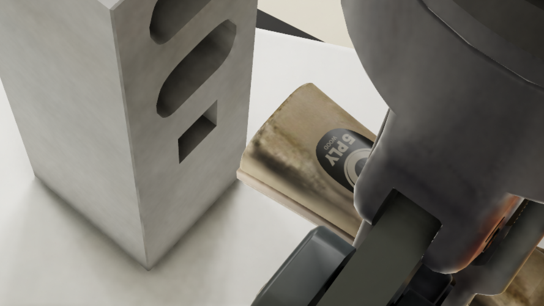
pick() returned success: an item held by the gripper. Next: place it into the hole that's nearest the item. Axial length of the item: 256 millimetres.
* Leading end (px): (273, 129)
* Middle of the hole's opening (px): (197, 68)
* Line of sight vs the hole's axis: 71 degrees
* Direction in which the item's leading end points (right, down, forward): [-0.76, -0.56, 0.33]
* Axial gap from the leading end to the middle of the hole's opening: 28.7 mm
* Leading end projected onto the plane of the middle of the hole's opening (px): (195, 70)

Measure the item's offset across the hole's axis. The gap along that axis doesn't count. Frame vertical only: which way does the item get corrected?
Toward the top

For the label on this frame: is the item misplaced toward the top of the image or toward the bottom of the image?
Bottom

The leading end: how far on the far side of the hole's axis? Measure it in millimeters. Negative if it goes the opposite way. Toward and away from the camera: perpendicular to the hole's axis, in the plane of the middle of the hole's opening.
-0.5

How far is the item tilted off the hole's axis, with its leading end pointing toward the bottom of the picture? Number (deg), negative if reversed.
1

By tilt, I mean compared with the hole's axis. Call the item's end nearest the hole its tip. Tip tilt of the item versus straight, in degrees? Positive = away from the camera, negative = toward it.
+3°

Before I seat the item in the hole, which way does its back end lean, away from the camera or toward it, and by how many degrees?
Toward the camera, by 3 degrees.
